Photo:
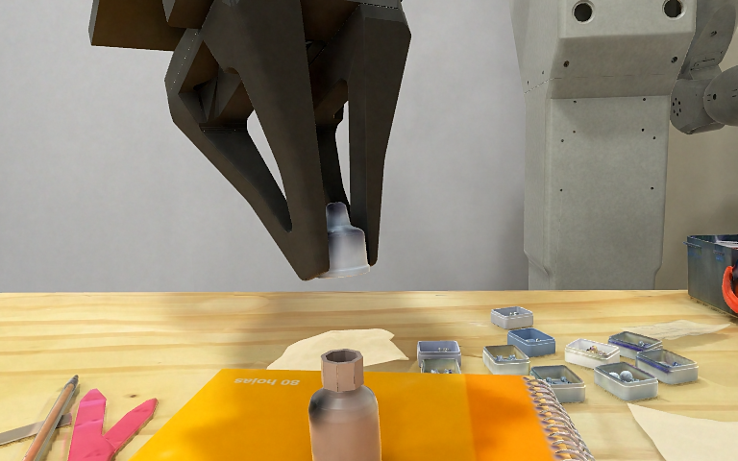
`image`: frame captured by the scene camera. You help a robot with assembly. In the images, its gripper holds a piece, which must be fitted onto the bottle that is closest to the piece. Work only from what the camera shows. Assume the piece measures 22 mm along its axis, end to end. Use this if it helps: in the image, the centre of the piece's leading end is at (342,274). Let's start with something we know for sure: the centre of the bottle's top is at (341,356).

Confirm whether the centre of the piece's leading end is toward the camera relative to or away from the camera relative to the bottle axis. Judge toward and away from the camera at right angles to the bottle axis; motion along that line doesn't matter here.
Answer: Away

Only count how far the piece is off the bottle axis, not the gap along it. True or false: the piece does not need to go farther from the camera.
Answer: True

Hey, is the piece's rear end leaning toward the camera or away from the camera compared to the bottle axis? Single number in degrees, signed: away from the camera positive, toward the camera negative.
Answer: 6

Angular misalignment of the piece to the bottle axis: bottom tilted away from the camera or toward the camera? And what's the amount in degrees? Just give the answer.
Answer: Toward, 6°

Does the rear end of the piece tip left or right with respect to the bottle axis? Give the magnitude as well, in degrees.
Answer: Left, 4°

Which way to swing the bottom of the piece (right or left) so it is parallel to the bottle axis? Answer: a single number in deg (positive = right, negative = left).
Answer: -4

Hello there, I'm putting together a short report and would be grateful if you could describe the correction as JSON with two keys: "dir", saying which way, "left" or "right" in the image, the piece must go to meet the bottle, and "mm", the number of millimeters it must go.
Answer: {"dir": "left", "mm": 1.2}

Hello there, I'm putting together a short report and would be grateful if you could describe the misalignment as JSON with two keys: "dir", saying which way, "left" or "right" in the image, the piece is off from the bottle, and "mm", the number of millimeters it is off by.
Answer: {"dir": "right", "mm": 1.2}
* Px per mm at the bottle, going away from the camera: 1.2
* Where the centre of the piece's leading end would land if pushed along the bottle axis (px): (345,346)
